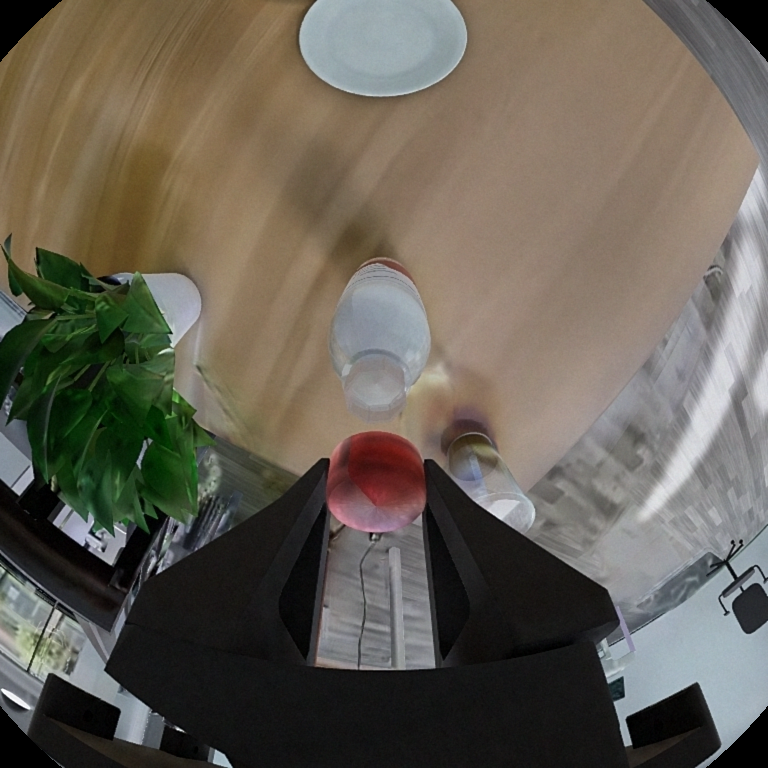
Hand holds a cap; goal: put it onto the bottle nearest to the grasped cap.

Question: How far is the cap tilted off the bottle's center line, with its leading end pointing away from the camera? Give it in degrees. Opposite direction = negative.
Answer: -3
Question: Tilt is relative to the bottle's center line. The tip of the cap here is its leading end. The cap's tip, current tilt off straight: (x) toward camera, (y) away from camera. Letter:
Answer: x
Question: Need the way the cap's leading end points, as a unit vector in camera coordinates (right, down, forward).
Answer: [-0.01, -0.53, 0.85]
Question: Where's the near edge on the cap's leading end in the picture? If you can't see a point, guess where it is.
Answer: [378, 430]
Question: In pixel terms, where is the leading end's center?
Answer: [376, 467]
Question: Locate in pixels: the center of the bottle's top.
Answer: [375, 398]
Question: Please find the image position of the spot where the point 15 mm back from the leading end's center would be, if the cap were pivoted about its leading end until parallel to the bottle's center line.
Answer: [375, 499]
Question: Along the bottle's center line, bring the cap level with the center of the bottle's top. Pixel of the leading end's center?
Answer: [378, 412]
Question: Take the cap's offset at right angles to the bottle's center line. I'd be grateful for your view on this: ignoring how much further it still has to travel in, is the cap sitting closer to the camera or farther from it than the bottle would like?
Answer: farther
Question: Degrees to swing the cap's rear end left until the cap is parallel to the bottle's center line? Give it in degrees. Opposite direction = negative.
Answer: 1
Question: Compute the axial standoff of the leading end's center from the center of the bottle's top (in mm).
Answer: 34.6 mm
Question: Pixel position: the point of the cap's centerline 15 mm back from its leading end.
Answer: [376, 501]
